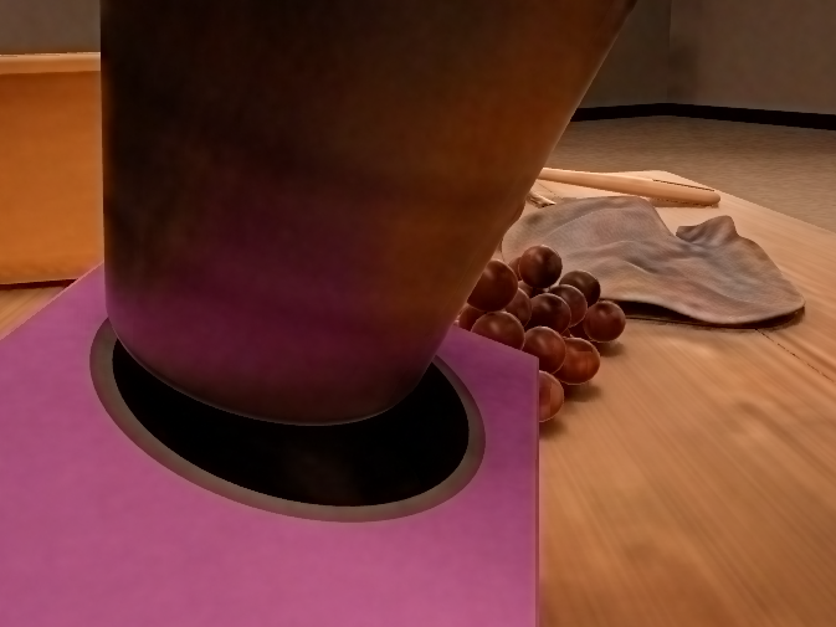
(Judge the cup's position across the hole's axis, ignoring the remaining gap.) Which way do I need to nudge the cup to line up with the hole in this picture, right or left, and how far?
Right, 7.1 mm
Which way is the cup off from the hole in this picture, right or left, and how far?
Left, 7.1 mm
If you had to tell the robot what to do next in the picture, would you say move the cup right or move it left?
I'd say move it right.
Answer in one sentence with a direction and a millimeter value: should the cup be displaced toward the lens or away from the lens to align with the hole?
It should be displaced 6.0 mm toward the lens.
